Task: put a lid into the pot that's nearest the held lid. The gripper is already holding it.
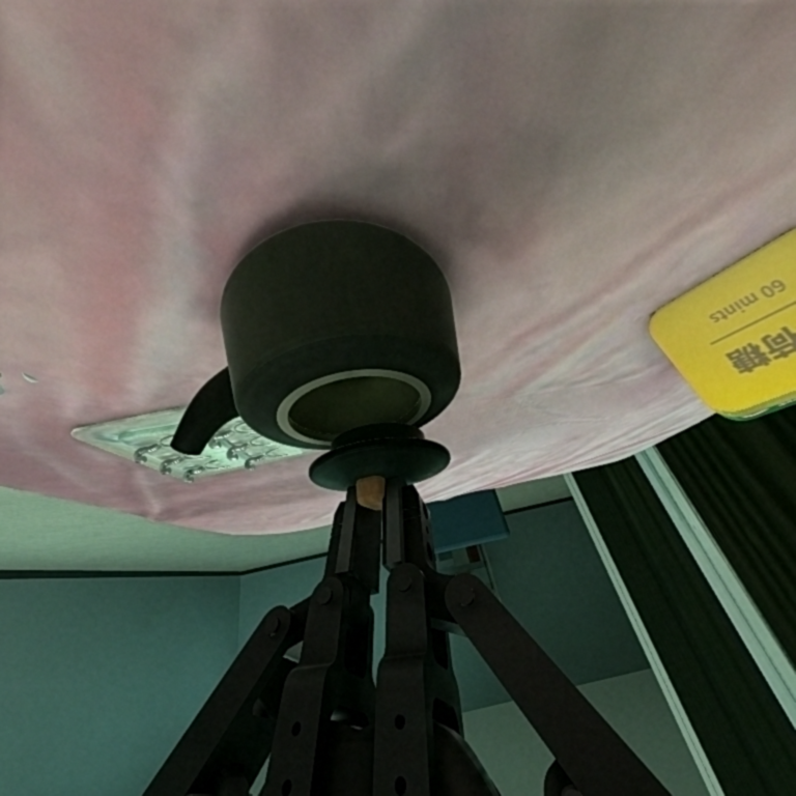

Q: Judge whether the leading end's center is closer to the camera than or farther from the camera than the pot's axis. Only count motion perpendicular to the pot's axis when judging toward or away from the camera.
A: Farther

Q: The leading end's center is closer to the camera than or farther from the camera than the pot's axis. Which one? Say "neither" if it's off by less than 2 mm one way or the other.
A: Farther
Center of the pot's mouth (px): (357, 414)
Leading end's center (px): (378, 443)
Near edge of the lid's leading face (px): (375, 422)
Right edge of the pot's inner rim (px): (422, 403)
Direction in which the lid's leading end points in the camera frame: [-0.13, -0.86, 0.50]
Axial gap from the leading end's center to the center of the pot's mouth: 3 mm
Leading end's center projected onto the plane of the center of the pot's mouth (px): (377, 437)
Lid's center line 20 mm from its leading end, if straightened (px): (386, 487)
